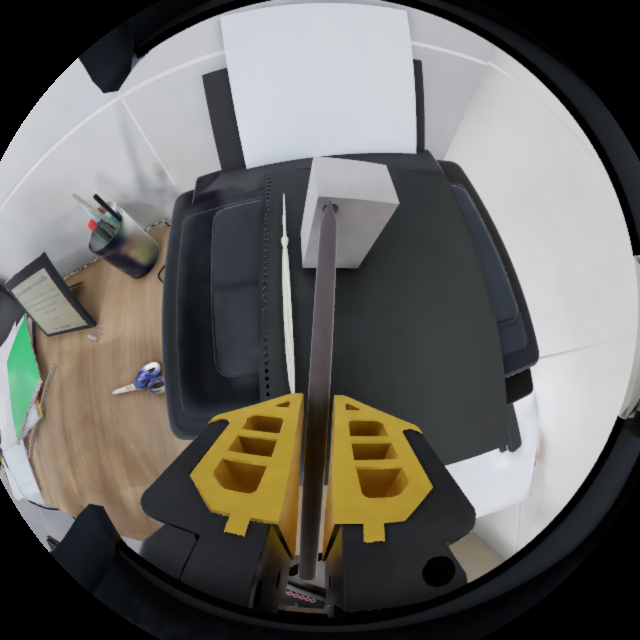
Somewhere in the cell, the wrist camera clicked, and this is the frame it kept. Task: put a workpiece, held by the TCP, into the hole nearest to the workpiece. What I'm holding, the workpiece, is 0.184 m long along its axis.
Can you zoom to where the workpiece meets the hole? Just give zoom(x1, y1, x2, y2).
zoom(280, 140, 380, 240)
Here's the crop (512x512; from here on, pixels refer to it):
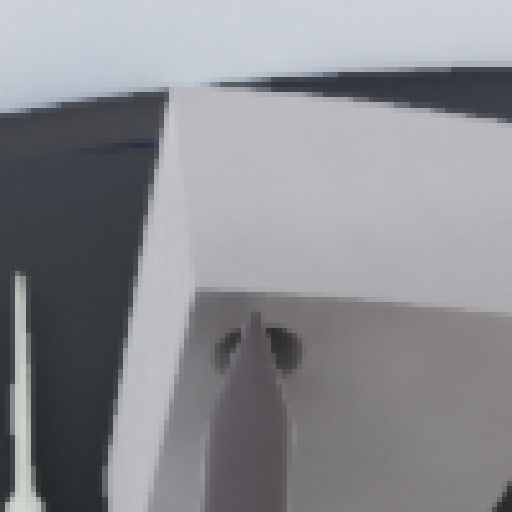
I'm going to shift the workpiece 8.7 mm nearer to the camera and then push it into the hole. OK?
Not yet. That move goes the wrong way. Tilt the workpiece's tail end 8 degrees to the right, pivoting on its leading end. Move the workpiece 8.7 mm further from the camera. Then slide it straight in.
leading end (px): (255, 313)
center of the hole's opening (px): (258, 355)
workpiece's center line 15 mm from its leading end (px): (249, 428)
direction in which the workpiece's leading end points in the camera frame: [0.06, -0.97, 0.25]
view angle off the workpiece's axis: 48 degrees
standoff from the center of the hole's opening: 1.6 mm
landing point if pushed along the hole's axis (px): (253, 301)
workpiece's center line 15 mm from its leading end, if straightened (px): (271, 429)
